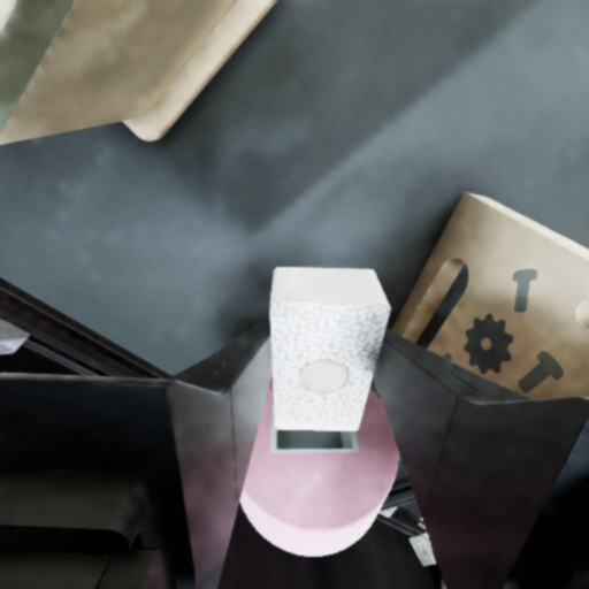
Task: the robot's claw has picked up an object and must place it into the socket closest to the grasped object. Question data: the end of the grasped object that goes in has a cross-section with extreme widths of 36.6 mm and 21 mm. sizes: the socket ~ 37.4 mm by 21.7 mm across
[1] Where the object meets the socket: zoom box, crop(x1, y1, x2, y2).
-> crop(160, 230, 460, 530)
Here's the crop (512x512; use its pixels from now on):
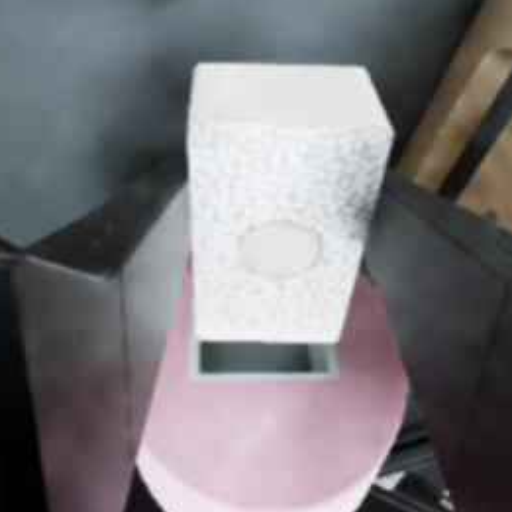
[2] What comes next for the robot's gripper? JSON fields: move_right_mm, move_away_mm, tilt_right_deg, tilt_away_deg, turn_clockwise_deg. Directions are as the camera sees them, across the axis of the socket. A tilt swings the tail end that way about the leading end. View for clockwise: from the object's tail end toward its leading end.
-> {"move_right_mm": -0.1, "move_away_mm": 2.3, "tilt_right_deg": 0, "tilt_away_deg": 0, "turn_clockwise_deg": -2}
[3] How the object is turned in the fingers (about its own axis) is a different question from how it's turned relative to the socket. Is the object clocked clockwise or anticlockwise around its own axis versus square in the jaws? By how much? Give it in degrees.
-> anticlockwise, 1°
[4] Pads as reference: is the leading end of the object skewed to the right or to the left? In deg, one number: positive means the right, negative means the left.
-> 1
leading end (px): [264, 305]
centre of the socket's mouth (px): [260, 336]
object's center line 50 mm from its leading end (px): [279, 169]
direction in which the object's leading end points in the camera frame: [-0.02, 0.81, 0.58]
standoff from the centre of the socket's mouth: 19.6 mm
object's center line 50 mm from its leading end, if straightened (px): [280, 169]
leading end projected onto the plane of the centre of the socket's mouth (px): [260, 343]
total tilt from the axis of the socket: 0°
